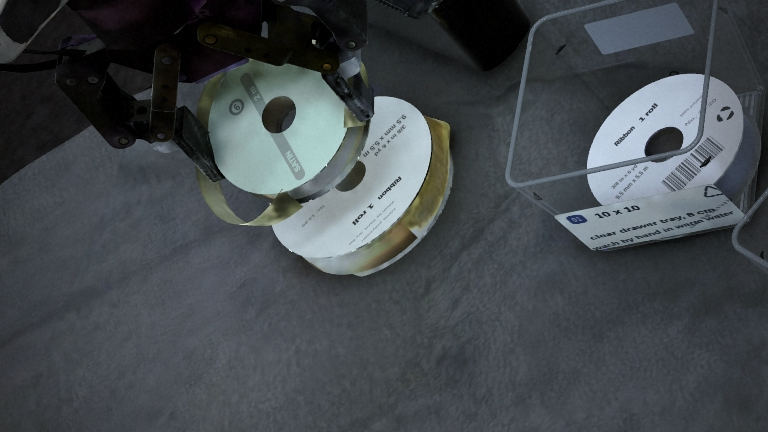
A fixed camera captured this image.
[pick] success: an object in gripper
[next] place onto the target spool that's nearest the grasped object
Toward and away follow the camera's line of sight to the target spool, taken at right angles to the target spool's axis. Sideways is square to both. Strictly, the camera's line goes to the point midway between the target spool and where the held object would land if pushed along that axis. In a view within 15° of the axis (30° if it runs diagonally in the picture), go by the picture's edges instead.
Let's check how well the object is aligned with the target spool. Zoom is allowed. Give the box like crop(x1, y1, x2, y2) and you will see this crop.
crop(160, 0, 500, 340)
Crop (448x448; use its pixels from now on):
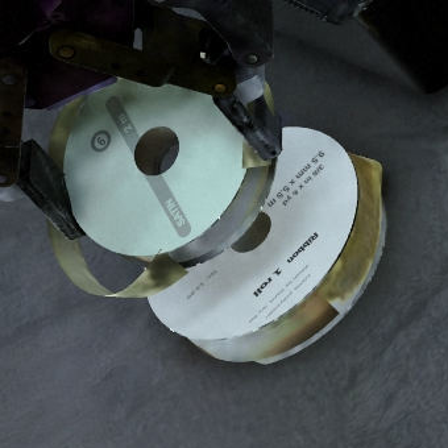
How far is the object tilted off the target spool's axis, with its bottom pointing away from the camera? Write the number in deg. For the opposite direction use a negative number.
16
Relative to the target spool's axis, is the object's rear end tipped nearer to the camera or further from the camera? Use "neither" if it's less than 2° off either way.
nearer
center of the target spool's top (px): [248, 231]
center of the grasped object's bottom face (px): [183, 166]
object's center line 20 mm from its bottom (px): [156, 150]
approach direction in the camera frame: [0.52, 0.54, 0.66]
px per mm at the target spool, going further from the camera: 1.7
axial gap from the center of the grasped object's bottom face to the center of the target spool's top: 46 mm
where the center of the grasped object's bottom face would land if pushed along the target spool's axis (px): [247, 233]
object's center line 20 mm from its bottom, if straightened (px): [154, 137]
